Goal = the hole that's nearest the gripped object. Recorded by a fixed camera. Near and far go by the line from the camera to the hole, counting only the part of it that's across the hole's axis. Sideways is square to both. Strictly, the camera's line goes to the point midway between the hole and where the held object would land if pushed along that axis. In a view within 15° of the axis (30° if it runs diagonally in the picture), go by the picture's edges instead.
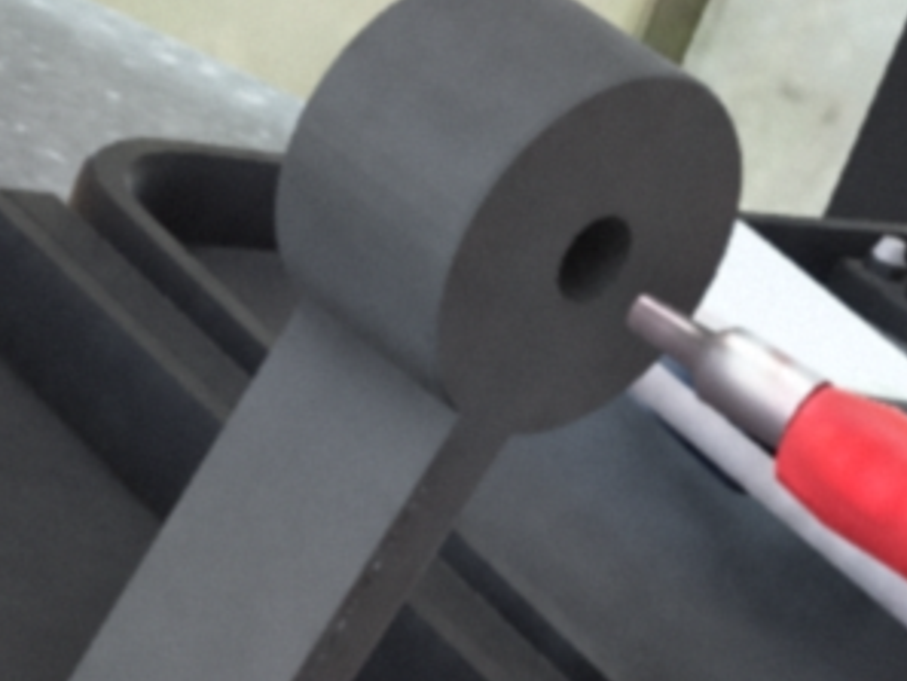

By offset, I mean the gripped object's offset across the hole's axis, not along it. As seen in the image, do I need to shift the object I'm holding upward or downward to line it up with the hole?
upward

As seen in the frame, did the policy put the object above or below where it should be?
Below

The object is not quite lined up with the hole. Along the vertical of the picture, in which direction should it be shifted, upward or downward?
Upward

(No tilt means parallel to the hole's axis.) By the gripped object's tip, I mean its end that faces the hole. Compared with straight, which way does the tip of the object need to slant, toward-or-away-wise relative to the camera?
Away from the camera

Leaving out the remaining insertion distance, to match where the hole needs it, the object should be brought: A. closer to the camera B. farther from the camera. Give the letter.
A

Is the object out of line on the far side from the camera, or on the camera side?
On the far side from the camera, 4 mm.

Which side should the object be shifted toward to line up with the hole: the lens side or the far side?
the lens side
